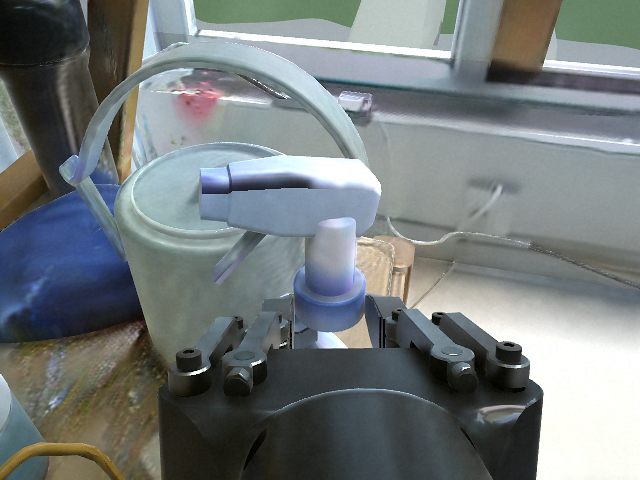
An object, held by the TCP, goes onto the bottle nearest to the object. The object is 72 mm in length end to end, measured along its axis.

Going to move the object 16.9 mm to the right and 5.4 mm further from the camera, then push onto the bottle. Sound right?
Not yet. That move goes the wrong way. Tilt the object's top 5 degrees nearer to the camera, pivoting on its lower end. Move the object 16.9 mm to the left and 5.4 mm further from the camera. Then guide it straight on.

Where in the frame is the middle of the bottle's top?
[293, 313]

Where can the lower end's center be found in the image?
[329, 307]

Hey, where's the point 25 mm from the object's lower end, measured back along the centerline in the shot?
[330, 263]

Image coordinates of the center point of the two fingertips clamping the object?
[328, 298]

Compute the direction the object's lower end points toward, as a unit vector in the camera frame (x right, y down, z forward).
[-0.01, 0.82, 0.57]

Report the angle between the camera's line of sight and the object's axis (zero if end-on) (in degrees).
48

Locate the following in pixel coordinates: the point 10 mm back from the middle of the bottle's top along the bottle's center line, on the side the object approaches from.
[292, 298]

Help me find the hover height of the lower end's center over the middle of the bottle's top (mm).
10.0

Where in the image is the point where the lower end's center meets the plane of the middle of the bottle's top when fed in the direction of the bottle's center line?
[328, 321]

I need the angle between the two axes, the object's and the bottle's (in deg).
5
